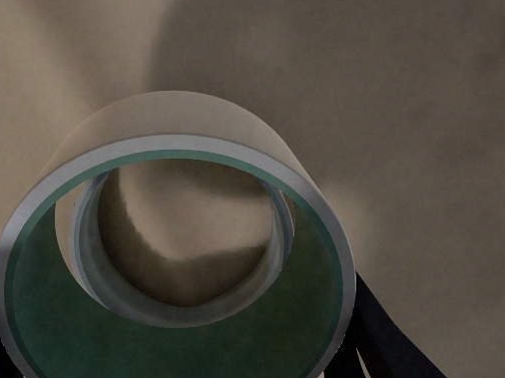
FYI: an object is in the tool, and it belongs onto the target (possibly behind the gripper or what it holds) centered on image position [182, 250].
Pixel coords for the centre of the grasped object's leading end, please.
[178, 232]
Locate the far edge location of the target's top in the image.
[165, 347]
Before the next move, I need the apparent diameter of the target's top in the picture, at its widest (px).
227
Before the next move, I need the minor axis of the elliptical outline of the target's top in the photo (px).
212
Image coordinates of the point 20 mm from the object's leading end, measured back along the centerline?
[178, 261]
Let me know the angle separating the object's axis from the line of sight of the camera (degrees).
25
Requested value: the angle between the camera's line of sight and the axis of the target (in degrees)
20
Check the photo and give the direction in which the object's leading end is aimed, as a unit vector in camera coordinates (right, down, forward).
[-0.09, -0.50, 0.86]
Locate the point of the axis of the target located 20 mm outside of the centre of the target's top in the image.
[179, 270]
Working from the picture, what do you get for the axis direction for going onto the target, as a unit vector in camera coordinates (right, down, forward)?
[-0.03, -0.38, 0.92]
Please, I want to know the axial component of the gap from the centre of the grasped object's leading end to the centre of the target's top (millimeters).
22
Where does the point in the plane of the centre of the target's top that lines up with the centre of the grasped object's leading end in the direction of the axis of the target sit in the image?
[181, 213]
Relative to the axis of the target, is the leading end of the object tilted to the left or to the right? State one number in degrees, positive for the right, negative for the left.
-5
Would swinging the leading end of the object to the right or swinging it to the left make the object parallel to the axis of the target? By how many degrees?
5° right
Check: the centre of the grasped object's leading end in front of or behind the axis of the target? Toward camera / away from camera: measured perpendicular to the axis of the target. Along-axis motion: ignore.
In front
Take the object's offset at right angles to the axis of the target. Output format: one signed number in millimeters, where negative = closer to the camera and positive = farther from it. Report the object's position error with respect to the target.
-14
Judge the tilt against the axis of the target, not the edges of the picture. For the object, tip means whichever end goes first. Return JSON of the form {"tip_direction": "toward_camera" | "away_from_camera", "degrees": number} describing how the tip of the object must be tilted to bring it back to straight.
{"tip_direction": "away_from_camera", "degrees": 7}
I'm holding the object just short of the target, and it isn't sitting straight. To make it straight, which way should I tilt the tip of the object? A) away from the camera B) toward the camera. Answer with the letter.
A
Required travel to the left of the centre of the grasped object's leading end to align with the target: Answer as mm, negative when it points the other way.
-2
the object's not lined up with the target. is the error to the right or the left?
to the left
